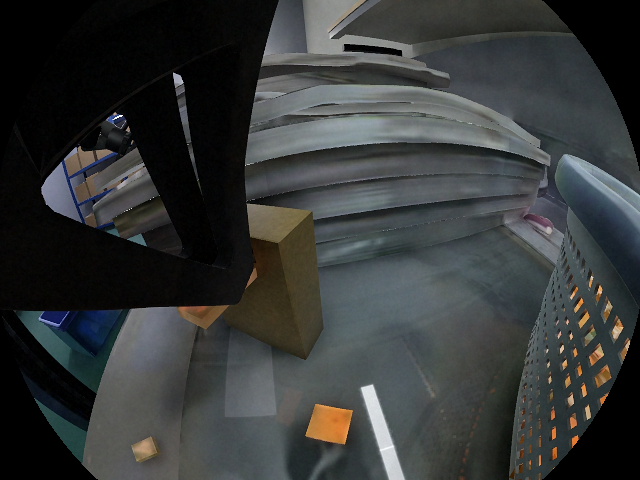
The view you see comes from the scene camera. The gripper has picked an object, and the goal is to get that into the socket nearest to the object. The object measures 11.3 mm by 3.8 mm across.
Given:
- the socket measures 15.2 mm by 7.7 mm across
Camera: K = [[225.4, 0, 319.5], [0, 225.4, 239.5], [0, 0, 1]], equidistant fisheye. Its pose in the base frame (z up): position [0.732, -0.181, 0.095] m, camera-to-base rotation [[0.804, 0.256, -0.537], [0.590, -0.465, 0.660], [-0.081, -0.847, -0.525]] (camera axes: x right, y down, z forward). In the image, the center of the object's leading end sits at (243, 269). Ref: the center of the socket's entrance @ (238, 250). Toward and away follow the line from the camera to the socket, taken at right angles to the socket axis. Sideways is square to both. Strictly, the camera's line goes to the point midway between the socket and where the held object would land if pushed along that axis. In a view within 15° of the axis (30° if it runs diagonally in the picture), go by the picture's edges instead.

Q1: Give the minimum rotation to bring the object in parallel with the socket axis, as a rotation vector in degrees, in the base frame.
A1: [8, 2, -7]
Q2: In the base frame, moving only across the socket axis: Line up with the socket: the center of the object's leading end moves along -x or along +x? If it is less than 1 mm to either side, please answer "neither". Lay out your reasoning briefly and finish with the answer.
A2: Move toward the bottom of the picture ≈ -6.5 mm, along [0.62, 0.13, -0.78]
Move to the far side ≈ -2.3 mm, along [-0.76, -0.16, -0.63]
x: -6.5 × 0.62 + -2.3 × -0.76 = -2.3 mm
Answer: -x
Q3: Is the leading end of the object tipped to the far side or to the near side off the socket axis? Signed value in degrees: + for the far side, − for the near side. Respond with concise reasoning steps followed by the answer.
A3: Leading end at (243, 269)
20 mm back along its center line: (208, 301)
If it were straight, that would be at (206, 306)
The difference has a component of 3.5 px to the near side
At about 0.95 px/mm, that's 3.5 / 0.95 = 3.7 mm
Its back end leans asin(3.7 / 20) = 11° that way, so its leading end points to the far side
Answer: +11
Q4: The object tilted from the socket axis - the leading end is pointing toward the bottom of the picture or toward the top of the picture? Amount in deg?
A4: Down, 2 degrees
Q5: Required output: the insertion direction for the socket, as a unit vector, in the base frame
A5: [-0.21, 0.98, 0.00]
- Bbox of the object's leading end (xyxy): [230, 262, 257, 276]
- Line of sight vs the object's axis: 49 degrees
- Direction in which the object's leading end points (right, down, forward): [0.31, -0.39, 0.87]
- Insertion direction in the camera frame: [0.41, -0.51, 0.76]
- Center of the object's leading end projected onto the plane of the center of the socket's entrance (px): (247, 266)
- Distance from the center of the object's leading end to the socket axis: 6.9 mm
